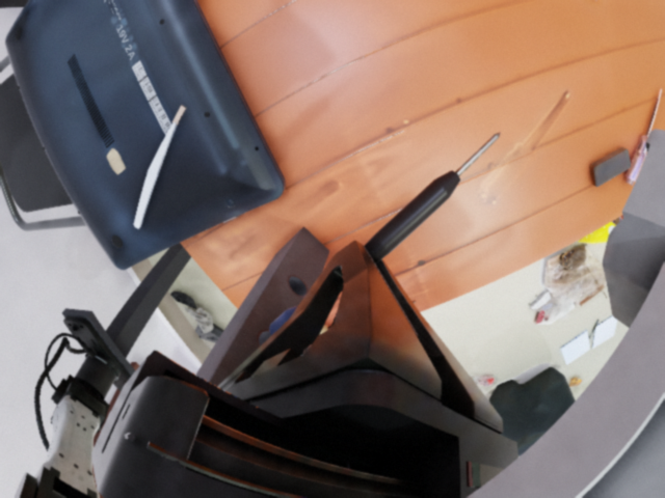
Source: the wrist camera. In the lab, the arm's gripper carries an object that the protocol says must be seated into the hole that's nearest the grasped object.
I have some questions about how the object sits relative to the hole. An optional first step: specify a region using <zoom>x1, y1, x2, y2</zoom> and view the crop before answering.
<zoom>220, 300, 330, 410</zoom>
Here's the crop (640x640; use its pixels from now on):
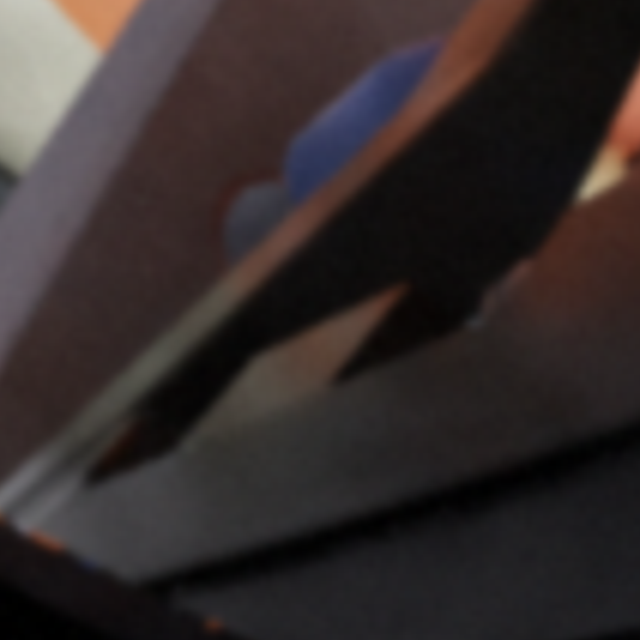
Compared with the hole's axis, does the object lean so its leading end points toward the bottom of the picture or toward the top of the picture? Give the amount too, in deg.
Down, 3 degrees
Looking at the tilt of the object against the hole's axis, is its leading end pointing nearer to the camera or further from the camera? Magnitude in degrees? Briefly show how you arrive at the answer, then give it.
If it were straight, the object would be seen about 47° from end-on
It's seen about 54° from end-on
Its back end leans 54 - 47 = 7° further from the camera, so its leading end points nearer to the camera
=> Nearer, 7 degrees
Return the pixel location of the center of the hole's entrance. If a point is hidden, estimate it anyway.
(297, 260)
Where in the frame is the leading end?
(336, 206)
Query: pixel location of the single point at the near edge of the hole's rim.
(246, 298)
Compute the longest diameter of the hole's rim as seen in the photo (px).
175 px
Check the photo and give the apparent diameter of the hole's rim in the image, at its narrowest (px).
121 px
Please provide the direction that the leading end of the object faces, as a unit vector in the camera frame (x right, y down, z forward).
[-0.69, 0.66, 0.29]
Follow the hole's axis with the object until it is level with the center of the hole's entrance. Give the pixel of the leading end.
(286, 243)
